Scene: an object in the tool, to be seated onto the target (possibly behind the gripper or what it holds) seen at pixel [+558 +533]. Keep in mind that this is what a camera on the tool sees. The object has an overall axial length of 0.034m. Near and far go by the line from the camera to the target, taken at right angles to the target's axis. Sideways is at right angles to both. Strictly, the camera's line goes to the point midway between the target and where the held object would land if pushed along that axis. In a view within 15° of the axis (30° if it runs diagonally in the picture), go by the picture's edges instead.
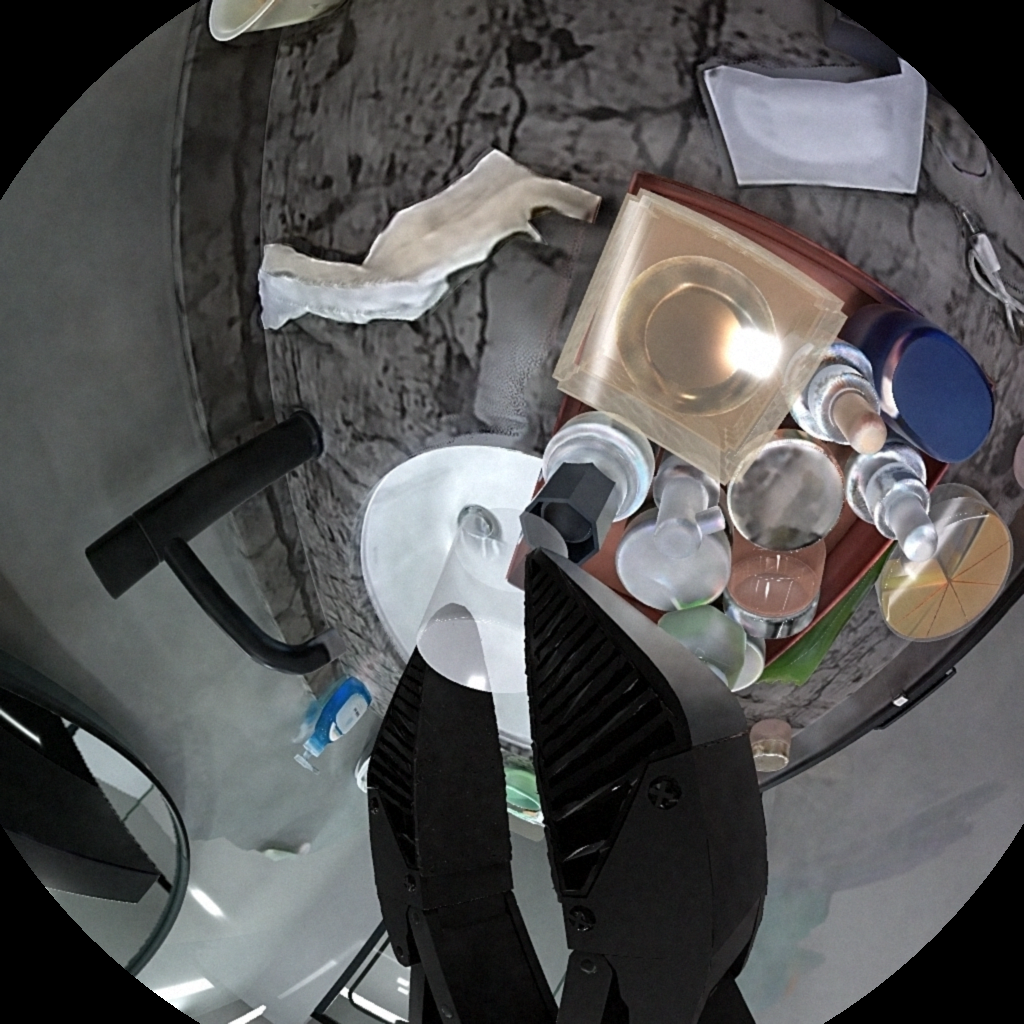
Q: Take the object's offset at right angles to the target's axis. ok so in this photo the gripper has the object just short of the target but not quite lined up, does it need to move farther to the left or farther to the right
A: farther to the right
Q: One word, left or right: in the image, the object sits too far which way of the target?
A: left
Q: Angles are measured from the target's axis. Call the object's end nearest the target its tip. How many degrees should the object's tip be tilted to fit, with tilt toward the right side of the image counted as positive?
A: 16.0°
